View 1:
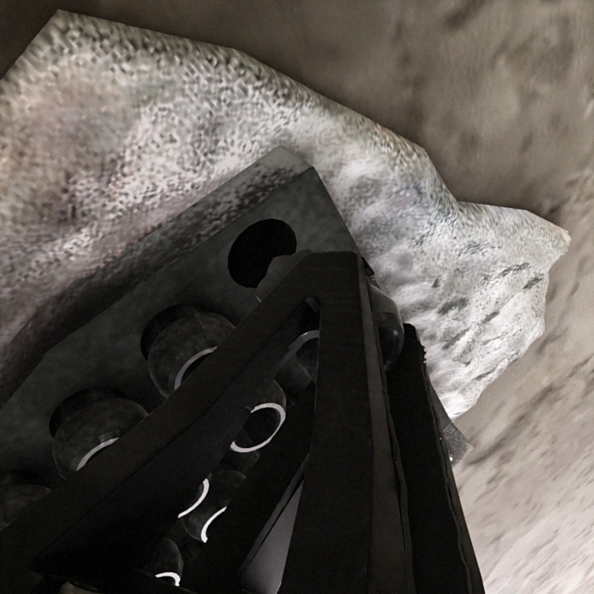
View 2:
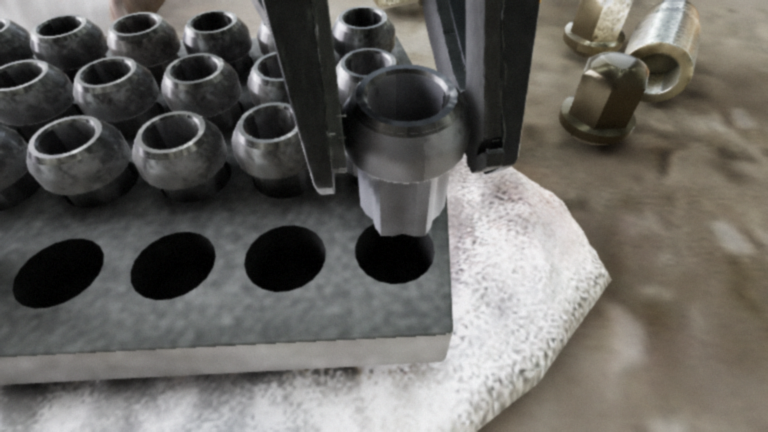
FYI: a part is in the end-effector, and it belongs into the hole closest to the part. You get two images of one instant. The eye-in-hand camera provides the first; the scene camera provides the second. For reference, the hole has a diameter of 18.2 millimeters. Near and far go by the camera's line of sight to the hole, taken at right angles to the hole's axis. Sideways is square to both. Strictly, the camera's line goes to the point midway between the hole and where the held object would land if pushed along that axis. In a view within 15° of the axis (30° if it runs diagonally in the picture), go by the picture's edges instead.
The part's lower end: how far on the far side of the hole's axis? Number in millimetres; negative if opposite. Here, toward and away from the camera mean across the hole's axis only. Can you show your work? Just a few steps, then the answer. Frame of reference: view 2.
View 2: leading end at (402, 207), hole at (394, 249)
View 1: leading end at (288, 282), hole at (262, 254)
Let g be the gap along the axis, d the offset away from view 2's camera, and s the offset to the right in view 2
s ≈ 1.5 mm
In view 2 it looks 8.8 mm out along the axis: 0.58 g + 0.82 d - 0.01 s = 8.8
In view 1 it looks 8.2 mm out along the axis: 0.67 g - 0.15 d - 0.73 s = 8.2
Solving: g = 14.1 mm, d = 0.8 mm
Final answer: 0.8

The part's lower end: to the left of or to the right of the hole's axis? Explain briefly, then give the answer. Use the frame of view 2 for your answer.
Leading end at (402, 207), hole at (394, 249)
Gap along the axis ≈ 14.1 mm
Pushed straight in, it lands at (401, 246)
Its miss has a component of 6.5 px right
Scale that way ≈ 4.29 px/mm
Offset = 6.5 / 4.29 = 1.5 mm
Final answer: right

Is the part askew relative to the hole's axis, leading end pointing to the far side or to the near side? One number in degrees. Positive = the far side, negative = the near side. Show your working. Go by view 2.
Leading end at (402, 207)
20 mm back along its center line: (405, 133)
If it were straight, that would be at (404, 131)
The difference has a component of 2.0 px to the near side
At about 3.76 px/mm, that's 2.0 / 3.76 = 0.5 mm
Its rear end leans asin(0.5 / 20) = 1° that way, so its leading end points to the far side
Final answer: 1

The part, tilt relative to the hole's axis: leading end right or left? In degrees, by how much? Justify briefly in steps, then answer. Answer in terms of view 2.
Leading end at (402, 207)
20 mm back along its center line: (405, 133)
If it were straight, that would be at (404, 131)
The difference has a component of 0.5 px right
At about 5.81 px/mm, that's 0.5 / 5.81 = 0.1 mm
Its rear end leans asin(0.1 / 20) = 0° that way
Final answer: 0°

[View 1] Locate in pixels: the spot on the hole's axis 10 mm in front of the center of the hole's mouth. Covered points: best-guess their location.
(284, 275)

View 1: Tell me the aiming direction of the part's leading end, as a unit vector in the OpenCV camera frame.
[-0.54, -0.50, 0.67]

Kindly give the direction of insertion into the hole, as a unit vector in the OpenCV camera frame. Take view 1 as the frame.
[-0.52, -0.52, 0.68]

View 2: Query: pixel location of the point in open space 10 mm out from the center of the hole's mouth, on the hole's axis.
(395, 223)

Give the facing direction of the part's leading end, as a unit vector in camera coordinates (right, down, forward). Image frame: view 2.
[0.01, 0.62, 0.79]

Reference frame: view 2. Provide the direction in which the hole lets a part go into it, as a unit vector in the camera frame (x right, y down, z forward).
[0.01, 0.64, 0.77]

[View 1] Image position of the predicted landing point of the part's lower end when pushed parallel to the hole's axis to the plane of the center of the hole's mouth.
(257, 252)
